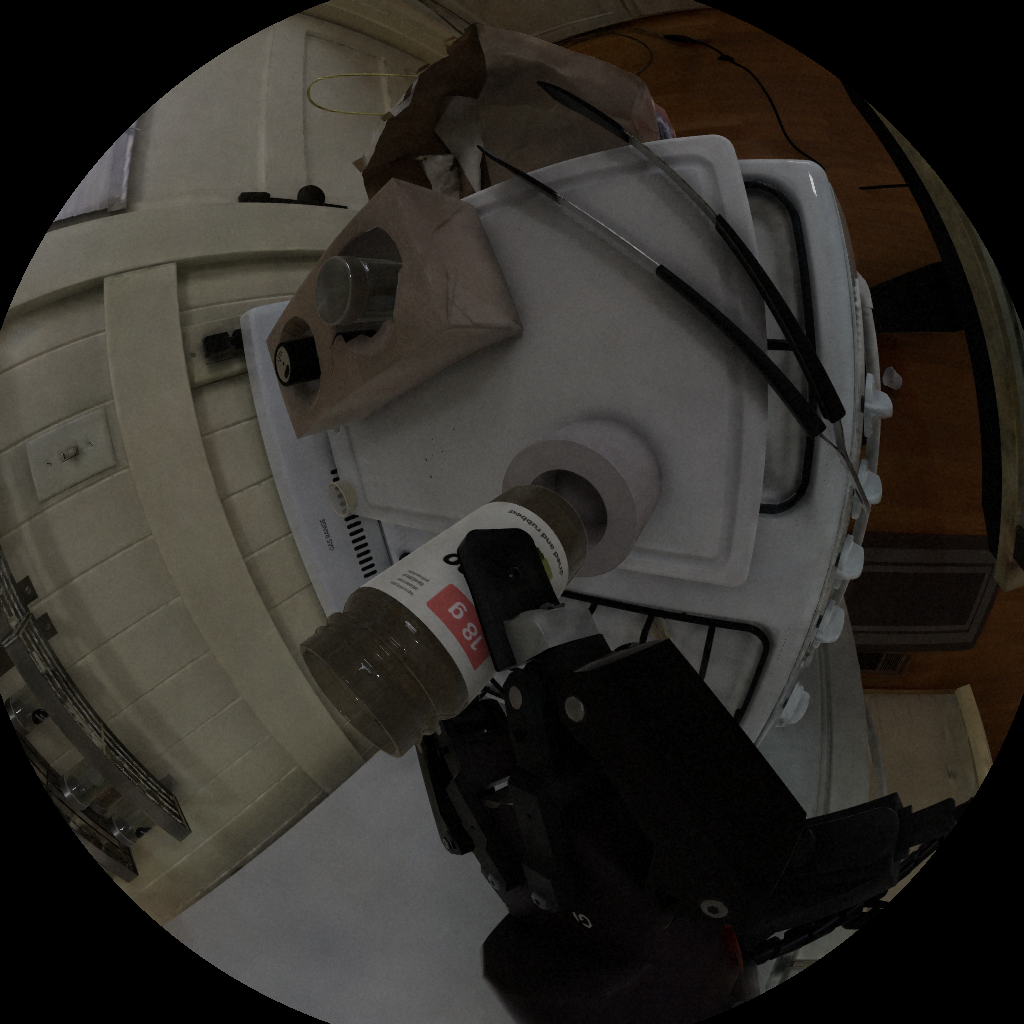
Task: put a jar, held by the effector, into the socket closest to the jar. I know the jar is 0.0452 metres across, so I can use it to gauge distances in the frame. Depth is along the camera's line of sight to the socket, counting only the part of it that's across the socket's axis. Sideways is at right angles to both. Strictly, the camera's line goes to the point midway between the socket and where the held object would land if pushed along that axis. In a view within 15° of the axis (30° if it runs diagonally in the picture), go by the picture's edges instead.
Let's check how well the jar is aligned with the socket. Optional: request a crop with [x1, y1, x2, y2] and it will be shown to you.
[250, 310, 690, 750]
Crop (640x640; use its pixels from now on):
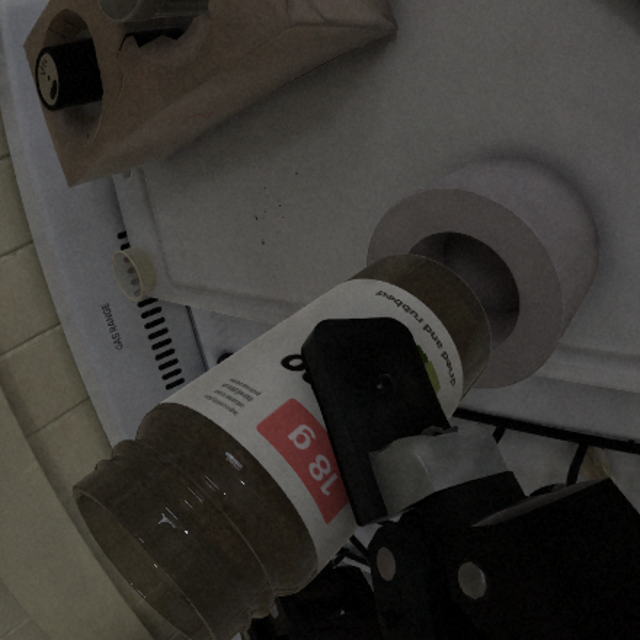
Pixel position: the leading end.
(421, 324)
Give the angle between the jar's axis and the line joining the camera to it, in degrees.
40.4°
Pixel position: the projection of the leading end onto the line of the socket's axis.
(395, 352)
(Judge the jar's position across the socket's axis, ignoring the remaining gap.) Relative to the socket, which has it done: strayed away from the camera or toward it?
toward
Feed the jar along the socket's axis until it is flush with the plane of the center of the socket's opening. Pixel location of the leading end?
(482, 269)
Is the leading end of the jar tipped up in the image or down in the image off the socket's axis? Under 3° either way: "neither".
neither
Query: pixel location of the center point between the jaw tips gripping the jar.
(298, 380)
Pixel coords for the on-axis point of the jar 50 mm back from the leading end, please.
(313, 422)
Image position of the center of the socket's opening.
(457, 295)
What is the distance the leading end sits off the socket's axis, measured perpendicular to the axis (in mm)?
15 mm
